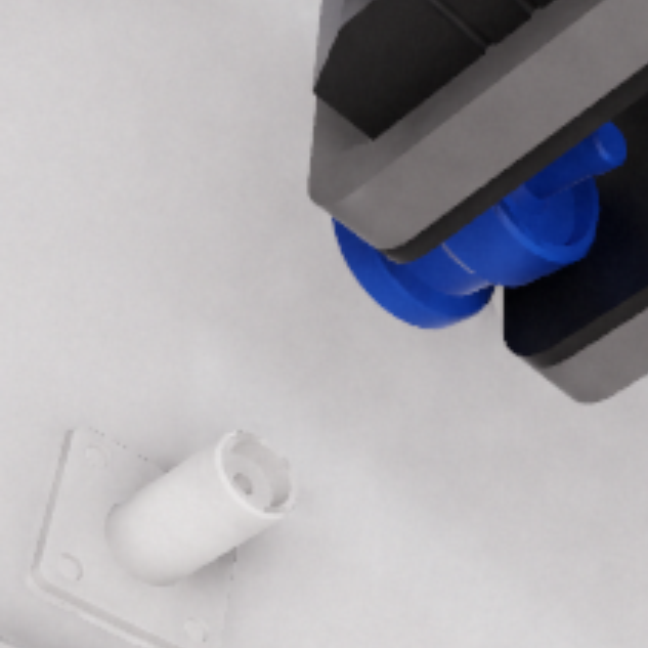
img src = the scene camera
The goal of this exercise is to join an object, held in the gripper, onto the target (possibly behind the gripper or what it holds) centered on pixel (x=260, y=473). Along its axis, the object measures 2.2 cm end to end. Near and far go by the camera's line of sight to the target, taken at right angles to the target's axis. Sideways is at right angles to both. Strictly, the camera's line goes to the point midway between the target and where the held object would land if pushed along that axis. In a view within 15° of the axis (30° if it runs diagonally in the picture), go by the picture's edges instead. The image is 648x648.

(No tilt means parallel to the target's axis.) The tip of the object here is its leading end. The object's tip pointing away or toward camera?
away

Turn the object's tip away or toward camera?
toward

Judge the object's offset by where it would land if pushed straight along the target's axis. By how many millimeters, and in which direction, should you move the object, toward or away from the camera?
2.0 mm away from the camera

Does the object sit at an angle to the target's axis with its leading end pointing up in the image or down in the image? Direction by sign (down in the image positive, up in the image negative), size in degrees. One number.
-6

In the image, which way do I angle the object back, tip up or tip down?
Tip down

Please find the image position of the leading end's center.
[403, 243]

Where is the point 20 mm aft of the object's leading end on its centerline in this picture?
[595, 148]

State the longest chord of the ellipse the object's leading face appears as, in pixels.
195 px

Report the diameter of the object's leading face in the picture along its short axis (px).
122 px

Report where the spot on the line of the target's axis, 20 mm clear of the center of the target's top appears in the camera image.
[425, 370]

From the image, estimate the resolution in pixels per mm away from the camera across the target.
7.8

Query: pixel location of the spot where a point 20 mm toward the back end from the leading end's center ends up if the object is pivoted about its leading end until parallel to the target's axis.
[596, 114]

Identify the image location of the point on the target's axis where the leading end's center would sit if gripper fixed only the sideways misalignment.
[484, 334]

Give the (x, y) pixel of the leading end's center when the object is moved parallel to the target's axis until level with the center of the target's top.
[178, 393]
